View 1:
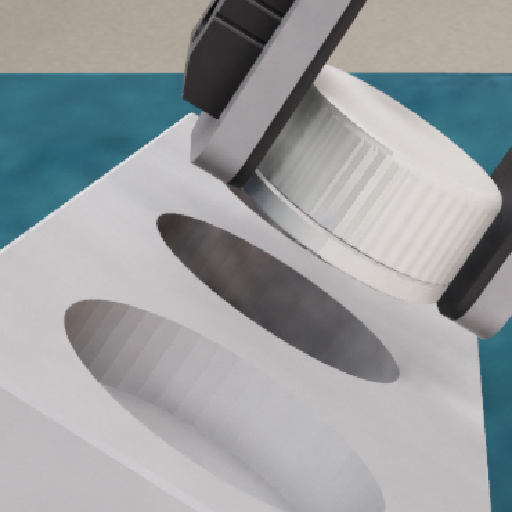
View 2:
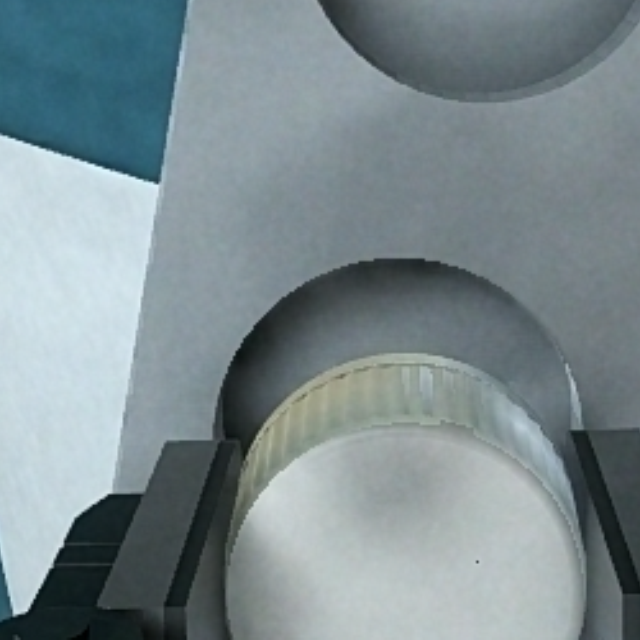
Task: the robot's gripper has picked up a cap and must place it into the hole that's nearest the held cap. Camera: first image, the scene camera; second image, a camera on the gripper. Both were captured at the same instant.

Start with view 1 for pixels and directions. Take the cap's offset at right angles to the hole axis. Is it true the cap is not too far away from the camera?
Yes
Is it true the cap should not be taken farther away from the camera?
No
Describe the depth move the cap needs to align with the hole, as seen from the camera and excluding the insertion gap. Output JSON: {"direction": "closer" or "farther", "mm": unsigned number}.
{"direction": "farther", "mm": 3}
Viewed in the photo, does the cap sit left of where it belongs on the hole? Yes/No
No
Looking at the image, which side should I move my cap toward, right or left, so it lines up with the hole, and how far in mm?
Left, 1 mm
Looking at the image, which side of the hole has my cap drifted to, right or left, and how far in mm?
Right, 1 mm
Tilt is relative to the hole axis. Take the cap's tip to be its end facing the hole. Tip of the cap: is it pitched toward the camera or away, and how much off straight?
Away, 4°
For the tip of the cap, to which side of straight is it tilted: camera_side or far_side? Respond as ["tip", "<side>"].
["tip", "far_side"]
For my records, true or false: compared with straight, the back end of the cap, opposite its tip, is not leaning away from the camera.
True
